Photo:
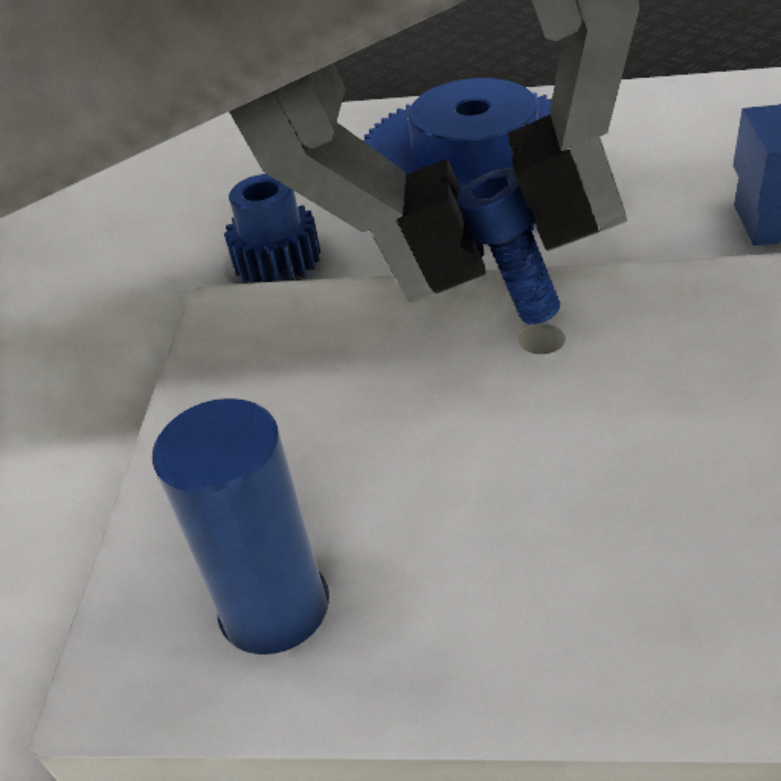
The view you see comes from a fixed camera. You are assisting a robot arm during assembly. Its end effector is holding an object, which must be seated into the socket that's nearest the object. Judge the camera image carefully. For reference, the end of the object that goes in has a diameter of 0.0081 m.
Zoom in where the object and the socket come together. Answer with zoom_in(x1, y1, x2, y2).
zoom_in(410, 180, 660, 430)
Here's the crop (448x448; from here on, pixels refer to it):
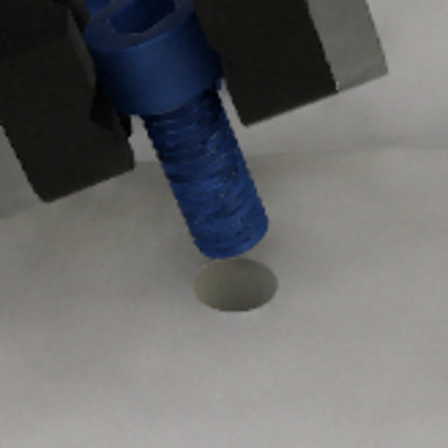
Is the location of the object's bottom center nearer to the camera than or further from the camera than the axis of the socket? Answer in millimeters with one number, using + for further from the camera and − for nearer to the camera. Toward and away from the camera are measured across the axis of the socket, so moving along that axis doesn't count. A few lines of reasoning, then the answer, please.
Bottom at (232, 234), socket at (234, 283)
Gap along the axis ≈ 4.6 mm
Pushed straight in, it lands at (232, 267)
Its miss has a component of 15.6 px further from the camera
Scale that way ≈ 6.0 px/mm
Offset = 15.6 / 6.0 = 2.6 mm
Answer: 2.6
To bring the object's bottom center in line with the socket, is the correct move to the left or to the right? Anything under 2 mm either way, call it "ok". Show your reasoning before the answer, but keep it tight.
Bottom at (232, 234), socket at (234, 283)
Gap along the axis ≈ 4.6 mm
Pushed straight in, it lands at (232, 267)
Its miss has a component of 2.3 px to the left
Scale that way ≈ 9.37 px/mm
Offset = 2.3 / 9.37 = 0.2 mm
Answer: ok
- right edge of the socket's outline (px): (277, 283)
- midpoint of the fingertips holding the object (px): (191, 133)
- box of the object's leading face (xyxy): [195, 211, 269, 259]
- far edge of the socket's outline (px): (234, 256)
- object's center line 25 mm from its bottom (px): (150, 36)
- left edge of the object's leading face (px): (195, 245)
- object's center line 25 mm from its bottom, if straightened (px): (232, 32)
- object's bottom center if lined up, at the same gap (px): (234, 250)
